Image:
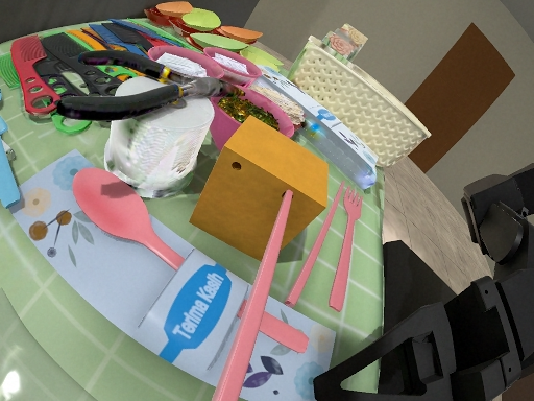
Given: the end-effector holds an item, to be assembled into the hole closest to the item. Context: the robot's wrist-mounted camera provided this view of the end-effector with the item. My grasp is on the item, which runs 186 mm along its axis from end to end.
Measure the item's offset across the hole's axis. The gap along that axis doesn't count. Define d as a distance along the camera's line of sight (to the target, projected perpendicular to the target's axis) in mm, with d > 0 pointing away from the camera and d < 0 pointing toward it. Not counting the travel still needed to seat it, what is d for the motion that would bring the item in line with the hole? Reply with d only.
2.6

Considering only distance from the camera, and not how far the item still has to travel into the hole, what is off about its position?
It is too close to the camera
